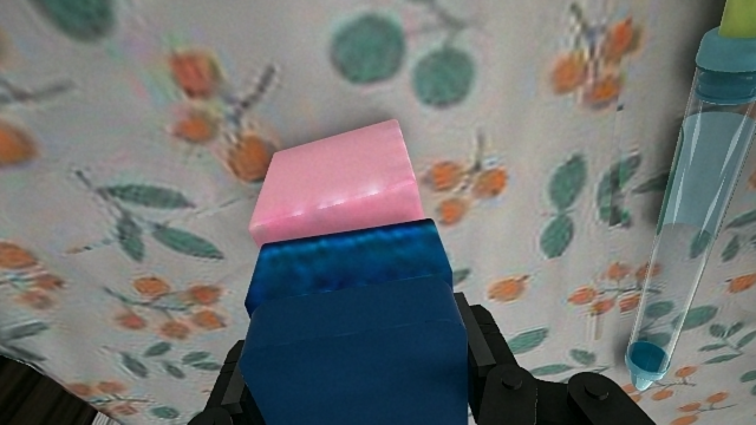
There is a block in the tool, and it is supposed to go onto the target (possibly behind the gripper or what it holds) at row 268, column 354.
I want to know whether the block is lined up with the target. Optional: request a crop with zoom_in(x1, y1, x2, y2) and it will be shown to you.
zoom_in(200, 5, 620, 425)
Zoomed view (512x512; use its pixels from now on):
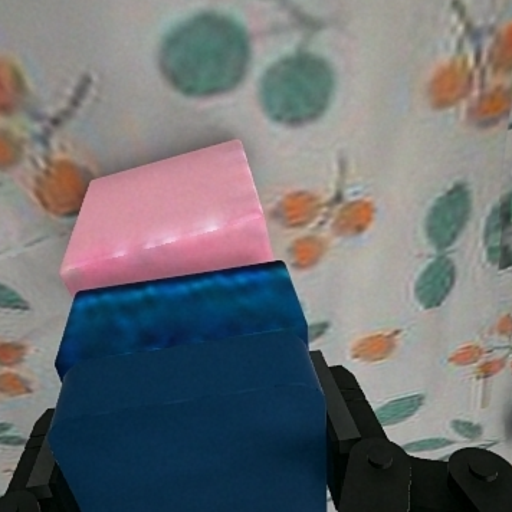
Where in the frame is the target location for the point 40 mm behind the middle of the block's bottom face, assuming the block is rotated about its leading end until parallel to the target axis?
(200, 463)
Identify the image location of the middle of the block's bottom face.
(195, 350)
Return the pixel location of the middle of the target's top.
(188, 321)
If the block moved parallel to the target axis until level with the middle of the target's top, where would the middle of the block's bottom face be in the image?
(194, 319)
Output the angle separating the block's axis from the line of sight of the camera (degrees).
42.2°
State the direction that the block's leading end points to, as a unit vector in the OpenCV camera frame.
[-0.08, -0.50, 0.86]
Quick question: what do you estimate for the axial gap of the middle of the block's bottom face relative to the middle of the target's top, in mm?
15.1 mm
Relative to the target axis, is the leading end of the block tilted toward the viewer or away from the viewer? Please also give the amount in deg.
Away, 4.9°
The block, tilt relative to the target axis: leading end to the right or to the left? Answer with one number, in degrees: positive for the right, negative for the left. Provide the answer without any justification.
-0.7
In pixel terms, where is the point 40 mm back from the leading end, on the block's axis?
(202, 455)
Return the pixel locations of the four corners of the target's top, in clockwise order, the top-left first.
(53, 273), (263, 217), (298, 361), (131, 400)
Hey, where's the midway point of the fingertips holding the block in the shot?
(198, 395)
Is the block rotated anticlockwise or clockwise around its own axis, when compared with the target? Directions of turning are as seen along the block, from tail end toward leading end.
Clockwise
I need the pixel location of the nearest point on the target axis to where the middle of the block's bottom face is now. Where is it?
(189, 352)
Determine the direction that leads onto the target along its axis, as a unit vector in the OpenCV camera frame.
[-0.07, -0.58, 0.81]
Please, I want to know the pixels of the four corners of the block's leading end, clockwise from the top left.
(74, 289), (284, 256), (293, 400), (123, 427)
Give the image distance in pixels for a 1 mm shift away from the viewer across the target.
2.0
